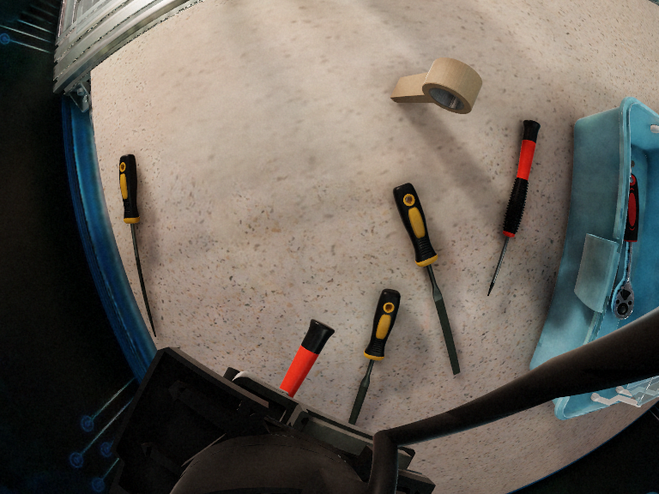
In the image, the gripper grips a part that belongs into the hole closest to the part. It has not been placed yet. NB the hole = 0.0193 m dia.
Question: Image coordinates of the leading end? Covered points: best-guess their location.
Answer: (324, 323)
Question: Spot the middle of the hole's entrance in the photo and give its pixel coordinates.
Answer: (446, 99)
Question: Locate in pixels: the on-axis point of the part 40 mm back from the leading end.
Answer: (292, 382)
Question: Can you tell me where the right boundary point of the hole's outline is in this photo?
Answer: (461, 107)
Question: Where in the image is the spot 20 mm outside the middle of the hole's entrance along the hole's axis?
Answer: (433, 127)
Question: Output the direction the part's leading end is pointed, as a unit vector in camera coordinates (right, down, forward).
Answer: [0.46, -0.87, 0.19]
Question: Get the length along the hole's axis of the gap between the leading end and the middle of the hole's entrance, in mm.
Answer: 146.9 mm
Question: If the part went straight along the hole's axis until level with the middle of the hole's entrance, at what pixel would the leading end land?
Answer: (443, 88)
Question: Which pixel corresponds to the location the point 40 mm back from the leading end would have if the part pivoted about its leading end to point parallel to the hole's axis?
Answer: (296, 372)
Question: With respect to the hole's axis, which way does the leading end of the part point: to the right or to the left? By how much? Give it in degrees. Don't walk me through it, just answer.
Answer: left, 1 degree
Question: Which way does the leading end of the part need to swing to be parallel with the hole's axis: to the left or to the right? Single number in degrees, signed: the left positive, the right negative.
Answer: -1
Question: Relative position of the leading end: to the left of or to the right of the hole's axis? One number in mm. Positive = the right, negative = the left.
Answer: -3.6
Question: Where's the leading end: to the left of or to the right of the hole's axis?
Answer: left
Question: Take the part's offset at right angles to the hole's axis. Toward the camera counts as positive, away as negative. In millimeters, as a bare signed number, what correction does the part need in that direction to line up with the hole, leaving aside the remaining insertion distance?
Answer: -11.5
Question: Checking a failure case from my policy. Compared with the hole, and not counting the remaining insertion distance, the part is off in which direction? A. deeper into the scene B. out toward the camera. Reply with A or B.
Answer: B
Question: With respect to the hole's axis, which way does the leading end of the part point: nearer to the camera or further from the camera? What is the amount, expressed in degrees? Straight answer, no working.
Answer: further, 23 degrees
